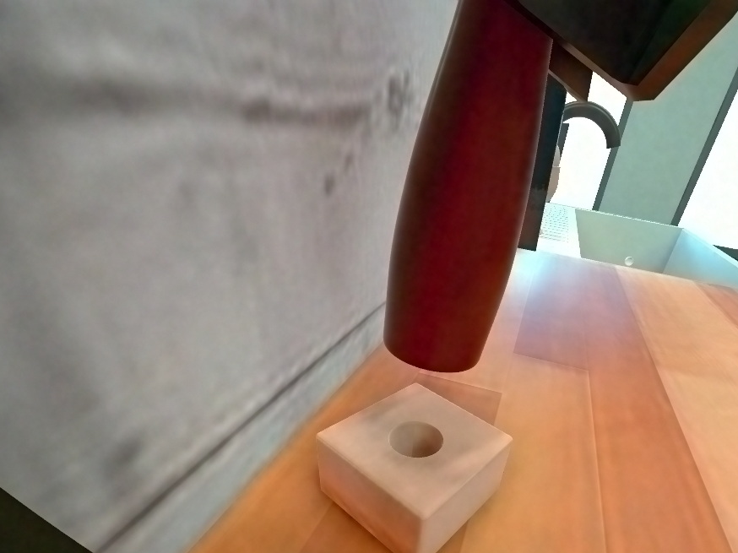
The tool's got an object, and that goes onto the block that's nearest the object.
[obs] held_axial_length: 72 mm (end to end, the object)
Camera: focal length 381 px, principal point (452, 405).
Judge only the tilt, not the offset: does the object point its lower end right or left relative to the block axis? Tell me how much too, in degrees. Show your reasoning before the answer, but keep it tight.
Lower end at (431, 348)
30 mm back along its center line: (476, 148)
If it were straight, that would be at (454, 143)
The difference has a component of 22.5 px right
At about 7.62 px/mm, that's 22.5 / 7.62 = 3.0 mm
Its rear end leans asin(3.0 / 30) = 6° that way, so its lower end points left
=> Left, 6 degrees
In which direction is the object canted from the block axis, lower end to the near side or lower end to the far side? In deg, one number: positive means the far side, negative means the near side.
-1
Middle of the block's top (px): (419, 435)
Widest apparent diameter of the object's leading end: 99 px
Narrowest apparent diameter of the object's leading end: 44 px
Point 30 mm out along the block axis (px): (434, 294)
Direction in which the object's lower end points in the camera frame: [-0.23, 0.80, 0.55]
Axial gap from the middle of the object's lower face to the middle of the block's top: 20.5 mm
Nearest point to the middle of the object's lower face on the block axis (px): (428, 347)
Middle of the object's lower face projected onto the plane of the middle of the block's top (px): (421, 436)
